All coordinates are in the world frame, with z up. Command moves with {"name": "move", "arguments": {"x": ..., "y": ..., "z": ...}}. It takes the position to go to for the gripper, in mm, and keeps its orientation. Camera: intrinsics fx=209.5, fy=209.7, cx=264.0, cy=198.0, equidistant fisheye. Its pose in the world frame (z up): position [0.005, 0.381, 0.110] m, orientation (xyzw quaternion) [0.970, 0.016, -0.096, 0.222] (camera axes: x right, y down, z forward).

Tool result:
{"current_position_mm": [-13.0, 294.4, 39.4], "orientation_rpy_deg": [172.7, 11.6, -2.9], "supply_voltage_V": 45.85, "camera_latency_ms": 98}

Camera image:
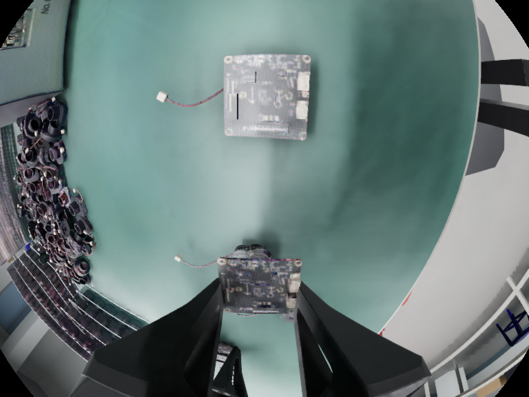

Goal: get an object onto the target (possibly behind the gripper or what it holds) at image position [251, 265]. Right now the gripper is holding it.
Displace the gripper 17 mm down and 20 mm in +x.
{"name": "move", "arguments": {"x": 7.0, "y": 294.4, "z": 22.4}}
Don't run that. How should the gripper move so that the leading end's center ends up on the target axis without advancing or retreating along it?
{"name": "move", "arguments": {"x": -24.5, "y": 281.1, "z": 39.4}}
